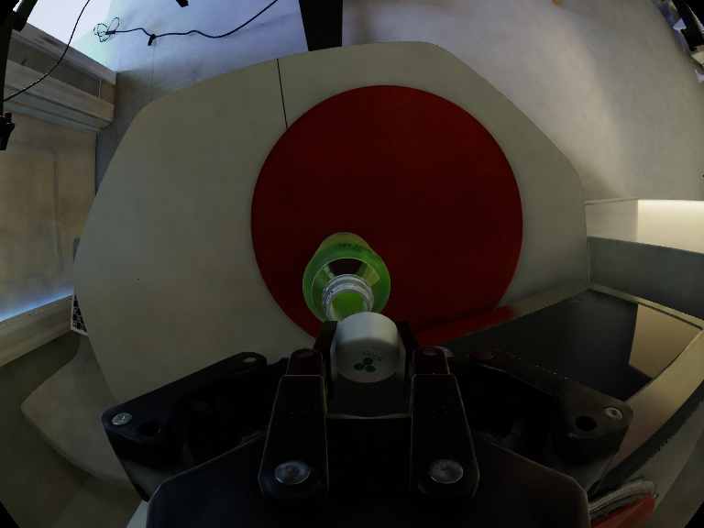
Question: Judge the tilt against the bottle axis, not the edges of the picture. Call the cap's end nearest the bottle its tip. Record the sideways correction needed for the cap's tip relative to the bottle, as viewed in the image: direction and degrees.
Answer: Left, 7°

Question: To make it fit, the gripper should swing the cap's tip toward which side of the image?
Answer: Left

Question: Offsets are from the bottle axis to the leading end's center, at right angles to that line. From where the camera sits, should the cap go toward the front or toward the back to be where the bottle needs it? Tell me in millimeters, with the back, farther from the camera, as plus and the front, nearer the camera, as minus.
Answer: -4.9 mm

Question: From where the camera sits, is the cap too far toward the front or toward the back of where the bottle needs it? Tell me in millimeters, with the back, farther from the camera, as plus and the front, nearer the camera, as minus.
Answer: +4.9 mm

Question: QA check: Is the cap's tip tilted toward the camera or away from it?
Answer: The tip is tilted 18° toward the camera.

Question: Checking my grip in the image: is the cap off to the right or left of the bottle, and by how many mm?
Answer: Right, 7.1 mm
